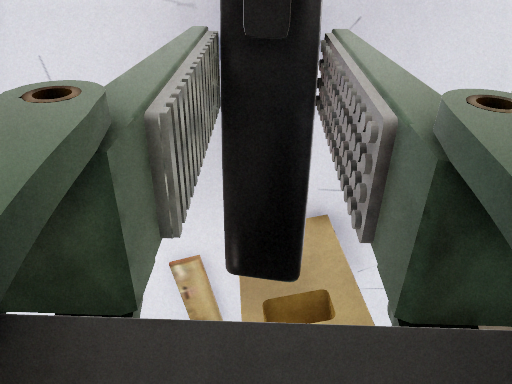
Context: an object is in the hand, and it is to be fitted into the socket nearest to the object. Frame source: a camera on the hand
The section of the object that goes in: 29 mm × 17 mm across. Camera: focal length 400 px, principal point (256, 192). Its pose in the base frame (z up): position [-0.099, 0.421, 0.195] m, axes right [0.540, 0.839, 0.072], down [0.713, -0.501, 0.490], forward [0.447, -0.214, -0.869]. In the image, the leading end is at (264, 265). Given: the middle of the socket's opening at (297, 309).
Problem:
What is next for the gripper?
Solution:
Tilt the object's rear end 11° to the left and 2° further from the camera, pivoting on its leading end. Turn it 15° anticlockwise, as seen from its rear end. Shift the object 10 mm to the right and 2 mm nearer to the camera. Then guide it straight in.
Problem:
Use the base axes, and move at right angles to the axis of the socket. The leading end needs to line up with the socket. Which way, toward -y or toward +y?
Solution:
+y
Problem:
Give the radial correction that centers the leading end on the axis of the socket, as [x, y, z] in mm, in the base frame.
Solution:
[3.9, 9.2, 1.5]
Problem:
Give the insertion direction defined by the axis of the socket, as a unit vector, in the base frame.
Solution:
[0.92, -0.39, 0.00]
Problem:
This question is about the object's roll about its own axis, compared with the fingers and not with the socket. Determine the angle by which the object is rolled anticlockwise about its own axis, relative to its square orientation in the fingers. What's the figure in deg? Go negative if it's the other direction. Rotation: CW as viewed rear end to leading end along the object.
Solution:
-9
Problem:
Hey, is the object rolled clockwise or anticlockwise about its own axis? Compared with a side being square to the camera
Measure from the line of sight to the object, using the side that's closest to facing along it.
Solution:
Clockwise
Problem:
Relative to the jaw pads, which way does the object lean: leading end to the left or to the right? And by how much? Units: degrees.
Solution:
0°
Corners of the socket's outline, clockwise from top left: (261, 300), (327, 288), (337, 318), (265, 332)
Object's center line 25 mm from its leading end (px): (265, 213)
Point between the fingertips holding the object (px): (268, 72)
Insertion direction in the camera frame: [0.18, 0.85, 0.49]
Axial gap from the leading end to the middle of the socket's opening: 25 mm
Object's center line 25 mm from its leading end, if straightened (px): (253, 213)
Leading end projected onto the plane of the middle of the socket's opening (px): (274, 310)
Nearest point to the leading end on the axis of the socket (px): (289, 263)
